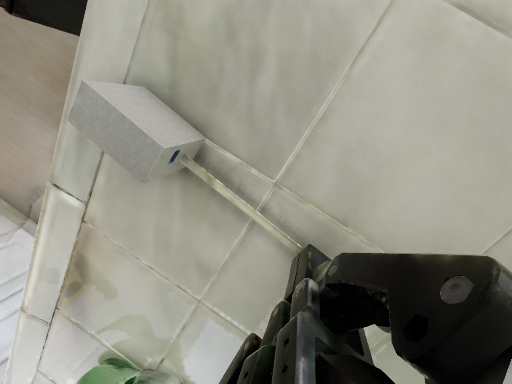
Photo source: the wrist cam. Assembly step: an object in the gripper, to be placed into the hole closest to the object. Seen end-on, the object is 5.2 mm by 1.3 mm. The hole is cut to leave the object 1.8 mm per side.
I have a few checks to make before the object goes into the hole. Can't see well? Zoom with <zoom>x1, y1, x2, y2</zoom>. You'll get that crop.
<zoom>150, 110, 250, 210</zoom>
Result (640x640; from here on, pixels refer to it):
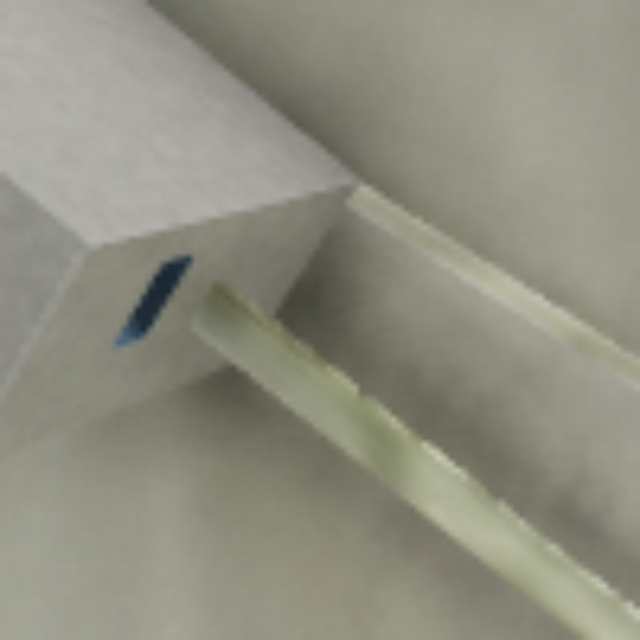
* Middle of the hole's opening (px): [153, 301]
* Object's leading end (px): [205, 303]
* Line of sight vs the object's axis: 74°
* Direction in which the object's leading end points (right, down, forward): [-0.78, -0.62, -0.02]
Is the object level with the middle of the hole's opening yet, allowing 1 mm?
Yes
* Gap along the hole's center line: 0.5 mm
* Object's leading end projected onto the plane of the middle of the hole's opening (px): [200, 299]
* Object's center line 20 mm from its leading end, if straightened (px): [382, 451]
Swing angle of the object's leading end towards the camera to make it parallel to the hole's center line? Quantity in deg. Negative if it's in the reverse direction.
-2
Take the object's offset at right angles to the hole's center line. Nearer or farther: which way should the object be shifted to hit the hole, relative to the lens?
Nearer
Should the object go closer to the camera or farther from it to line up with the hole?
Closer
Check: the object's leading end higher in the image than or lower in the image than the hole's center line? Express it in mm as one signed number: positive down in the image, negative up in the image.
-2.6
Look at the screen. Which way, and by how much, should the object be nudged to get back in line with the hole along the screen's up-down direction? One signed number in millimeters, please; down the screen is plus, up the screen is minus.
+2.6 mm
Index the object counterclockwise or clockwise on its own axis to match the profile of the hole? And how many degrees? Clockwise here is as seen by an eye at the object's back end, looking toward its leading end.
Hard to tell from this view: probably between 33° clockwise and 16° counterclockwise. I'd look again from closer, or from another side.
